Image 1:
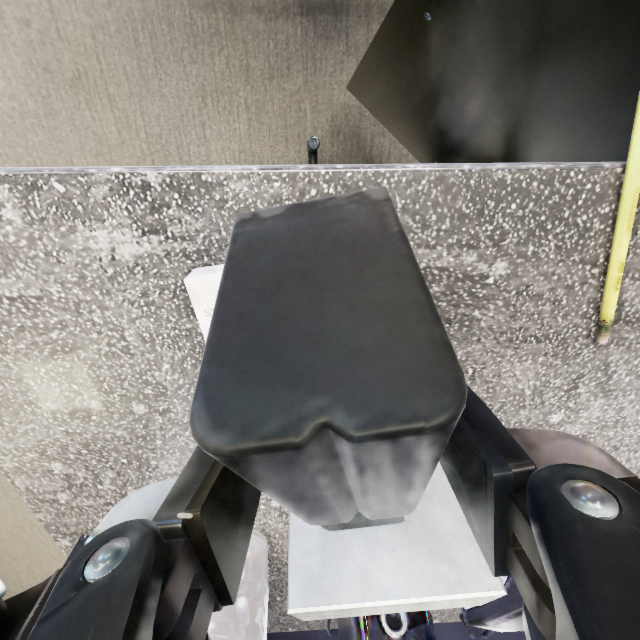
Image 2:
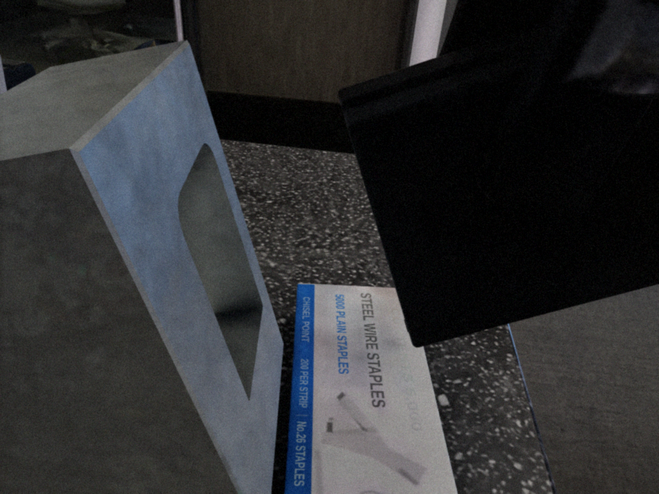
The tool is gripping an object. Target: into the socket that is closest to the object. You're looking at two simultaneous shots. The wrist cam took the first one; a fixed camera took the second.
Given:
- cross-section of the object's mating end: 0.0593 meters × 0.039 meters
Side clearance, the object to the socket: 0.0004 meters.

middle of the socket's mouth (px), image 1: (354, 452)
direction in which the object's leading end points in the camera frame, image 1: [0.15, 0.63, 0.76]
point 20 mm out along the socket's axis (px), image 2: (302, 256)
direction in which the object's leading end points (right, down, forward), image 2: [-0.95, 0.28, 0.11]
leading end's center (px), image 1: (348, 424)
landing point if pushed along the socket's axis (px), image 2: (221, 241)
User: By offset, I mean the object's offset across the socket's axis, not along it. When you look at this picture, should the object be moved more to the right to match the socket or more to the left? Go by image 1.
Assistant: right
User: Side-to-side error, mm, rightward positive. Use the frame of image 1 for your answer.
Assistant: -1 mm
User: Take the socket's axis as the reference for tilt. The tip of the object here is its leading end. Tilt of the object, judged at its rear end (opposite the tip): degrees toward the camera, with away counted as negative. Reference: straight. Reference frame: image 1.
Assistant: 7.3°
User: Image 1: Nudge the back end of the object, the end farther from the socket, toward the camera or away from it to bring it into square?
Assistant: Away from it
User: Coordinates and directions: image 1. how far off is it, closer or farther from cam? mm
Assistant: closer, 8 mm
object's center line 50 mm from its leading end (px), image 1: (330, 345)
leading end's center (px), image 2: (372, 216)
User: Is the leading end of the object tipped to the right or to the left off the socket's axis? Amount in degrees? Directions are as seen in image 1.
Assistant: right, 2.3°
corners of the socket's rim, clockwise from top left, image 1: (310, 401), (383, 392), (416, 522), (315, 532)
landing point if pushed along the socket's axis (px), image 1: (353, 469)
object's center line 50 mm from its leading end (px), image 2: (569, 156)
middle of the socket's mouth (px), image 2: (228, 268)
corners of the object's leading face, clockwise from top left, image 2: (333, 85), (388, 265), (412, 349), (346, 135)
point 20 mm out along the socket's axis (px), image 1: (352, 431)
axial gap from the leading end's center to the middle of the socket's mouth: 40 mm
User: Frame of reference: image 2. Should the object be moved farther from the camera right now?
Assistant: Yes
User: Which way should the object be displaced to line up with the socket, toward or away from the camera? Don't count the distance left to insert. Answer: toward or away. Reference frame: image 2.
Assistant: away
